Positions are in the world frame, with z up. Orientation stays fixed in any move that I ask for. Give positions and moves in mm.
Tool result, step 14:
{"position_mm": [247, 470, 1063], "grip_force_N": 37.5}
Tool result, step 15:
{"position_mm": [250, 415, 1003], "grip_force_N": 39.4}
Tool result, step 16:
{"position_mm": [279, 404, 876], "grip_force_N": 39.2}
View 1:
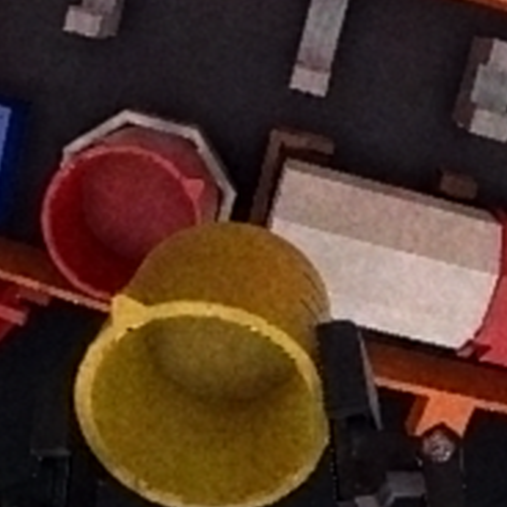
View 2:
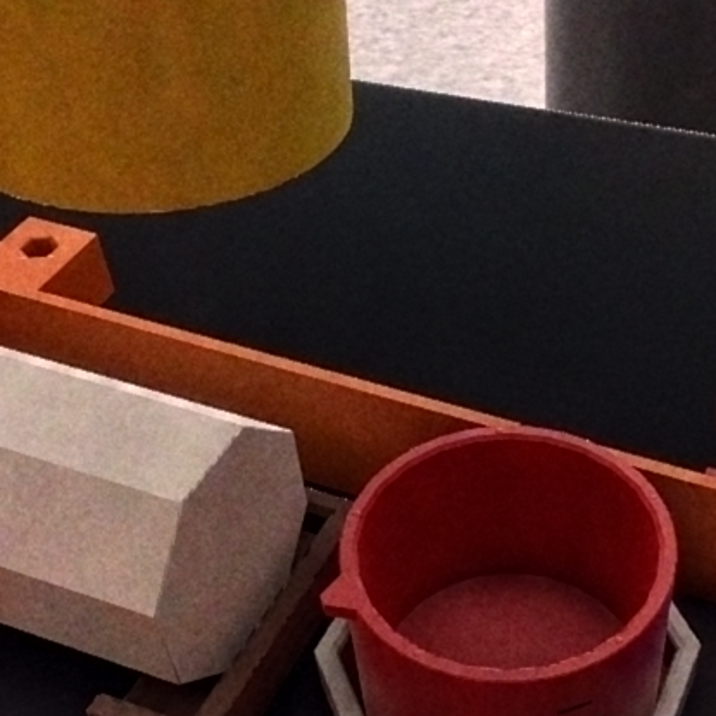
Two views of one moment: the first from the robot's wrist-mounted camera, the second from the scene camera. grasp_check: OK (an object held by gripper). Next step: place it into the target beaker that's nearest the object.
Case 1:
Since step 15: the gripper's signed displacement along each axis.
[29, -11, -127]

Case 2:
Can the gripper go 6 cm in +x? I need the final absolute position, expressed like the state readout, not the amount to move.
[339, 404, 876]
